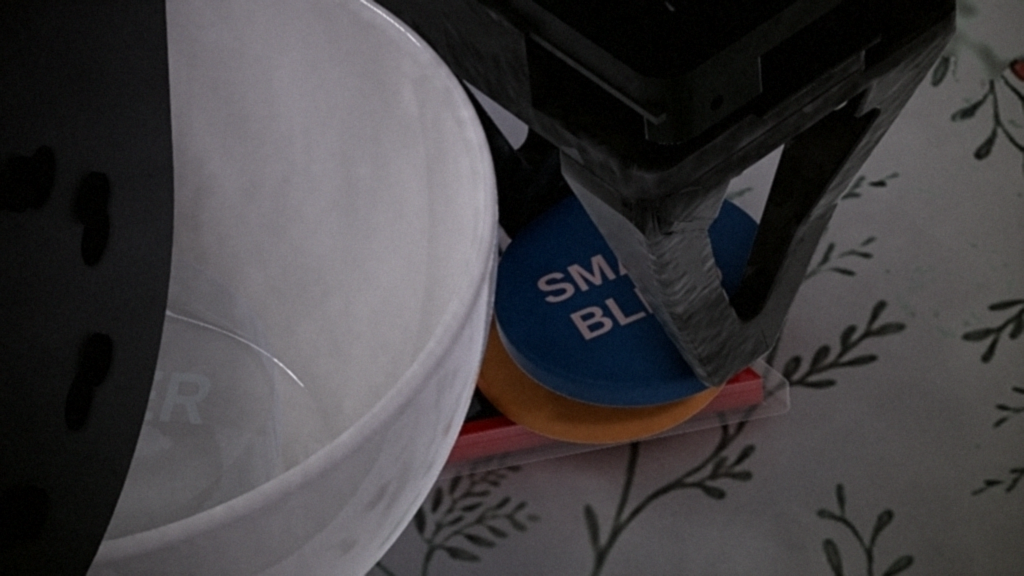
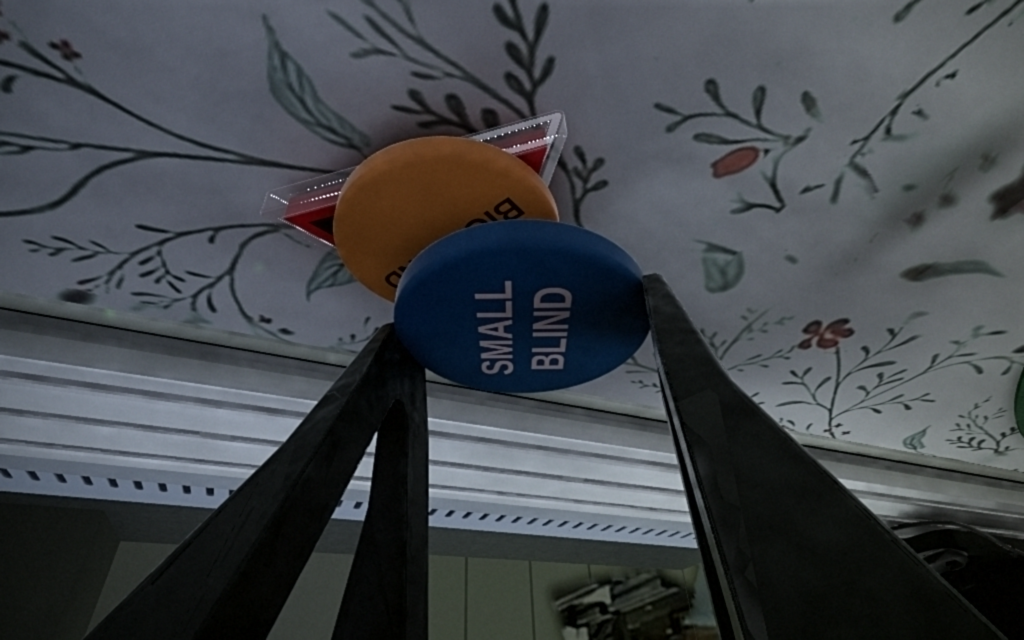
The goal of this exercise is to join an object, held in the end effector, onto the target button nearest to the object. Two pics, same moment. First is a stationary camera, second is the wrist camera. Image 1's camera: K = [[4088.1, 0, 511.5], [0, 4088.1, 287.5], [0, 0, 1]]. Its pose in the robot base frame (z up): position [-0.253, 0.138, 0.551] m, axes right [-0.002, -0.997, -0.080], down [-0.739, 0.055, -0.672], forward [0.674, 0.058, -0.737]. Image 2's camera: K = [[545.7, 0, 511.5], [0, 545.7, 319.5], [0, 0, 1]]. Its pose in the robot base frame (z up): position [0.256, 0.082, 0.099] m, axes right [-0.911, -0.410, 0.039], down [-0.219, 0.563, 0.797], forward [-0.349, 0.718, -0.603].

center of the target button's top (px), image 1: [602, 318]
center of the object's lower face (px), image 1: [637, 302]
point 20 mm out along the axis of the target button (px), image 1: [594, 241]
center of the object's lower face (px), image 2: [522, 308]
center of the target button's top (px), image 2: [448, 248]
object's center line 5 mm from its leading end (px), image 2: [522, 329]
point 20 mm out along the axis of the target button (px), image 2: [445, 321]
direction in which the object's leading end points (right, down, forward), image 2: [0.00, -0.81, 0.59]
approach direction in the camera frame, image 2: [-0.04, -0.80, 0.60]
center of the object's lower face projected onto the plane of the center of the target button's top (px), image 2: [518, 242]
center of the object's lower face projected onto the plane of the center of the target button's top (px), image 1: [643, 373]
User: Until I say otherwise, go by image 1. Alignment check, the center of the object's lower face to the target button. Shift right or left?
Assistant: left
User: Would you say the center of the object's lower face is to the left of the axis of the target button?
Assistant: no
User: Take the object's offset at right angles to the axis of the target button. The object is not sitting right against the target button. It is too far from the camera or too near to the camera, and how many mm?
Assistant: Too near to the camera, by 13.7 mm.
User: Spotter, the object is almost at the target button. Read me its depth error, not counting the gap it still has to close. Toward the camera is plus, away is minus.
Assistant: +13.7 mm
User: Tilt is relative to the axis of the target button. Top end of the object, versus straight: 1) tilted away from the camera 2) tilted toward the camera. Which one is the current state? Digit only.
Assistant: 1
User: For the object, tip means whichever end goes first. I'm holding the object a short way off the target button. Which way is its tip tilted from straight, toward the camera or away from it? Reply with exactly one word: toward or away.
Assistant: toward
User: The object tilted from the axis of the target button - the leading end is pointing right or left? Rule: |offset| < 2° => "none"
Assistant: none
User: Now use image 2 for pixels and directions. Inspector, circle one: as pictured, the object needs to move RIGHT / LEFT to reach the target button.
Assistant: Left
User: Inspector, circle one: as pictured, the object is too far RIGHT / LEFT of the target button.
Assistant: Right
